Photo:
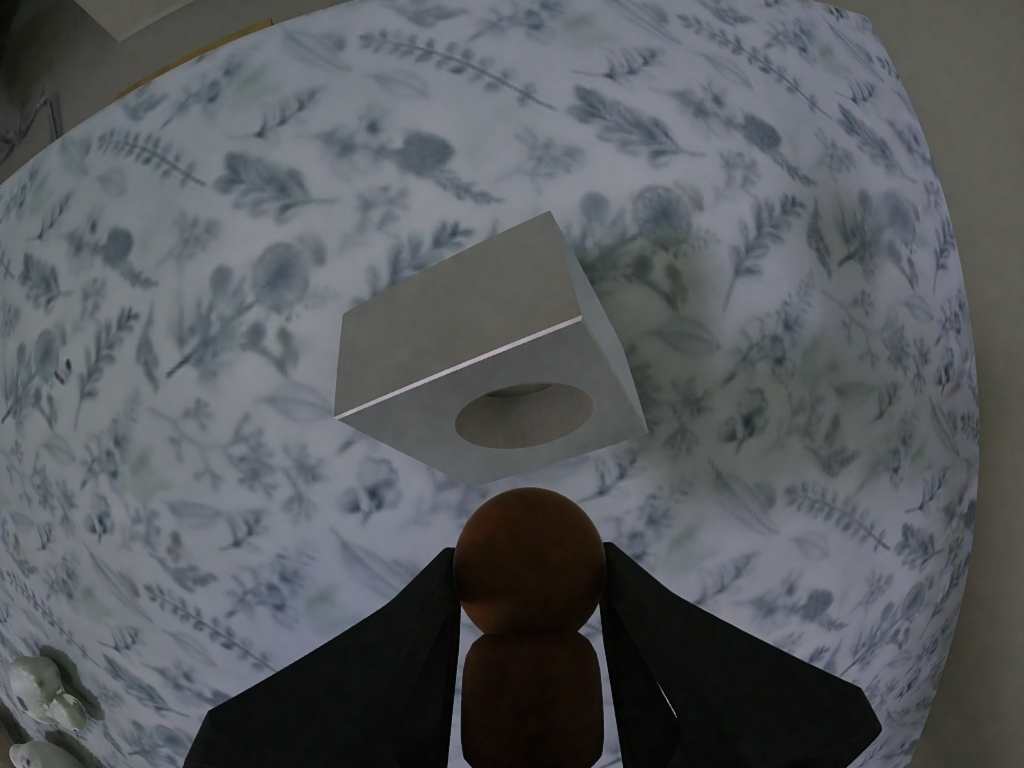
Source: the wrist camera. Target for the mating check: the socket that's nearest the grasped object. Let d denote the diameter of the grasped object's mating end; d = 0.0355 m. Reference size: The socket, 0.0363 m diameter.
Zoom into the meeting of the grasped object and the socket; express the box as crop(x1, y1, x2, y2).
crop(270, 248, 790, 768)
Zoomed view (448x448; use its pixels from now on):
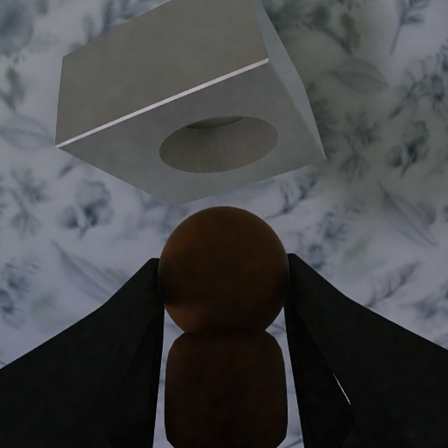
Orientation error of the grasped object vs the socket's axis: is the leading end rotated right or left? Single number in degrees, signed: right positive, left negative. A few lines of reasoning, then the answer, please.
Leading end at (222, 208)
50 mm back along its center line: (226, 385)
If it were straight, that would be at (249, 384)
The difference has a component of 23.7 px left
At about 3.88 px/mm, that's 23.7 / 3.88 = 6.1 mm
Its rear end leans asin(6.1 / 50) = 7° that way, so its leading end points right
Answer: 7
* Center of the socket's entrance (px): (219, 148)
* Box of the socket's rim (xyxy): [159, 115, 278, 172]
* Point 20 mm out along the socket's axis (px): (229, 210)
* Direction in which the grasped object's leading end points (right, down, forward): [-0.01, -0.87, 0.49]
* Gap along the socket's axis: 18.5 mm
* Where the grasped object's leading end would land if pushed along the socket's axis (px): (213, 151)
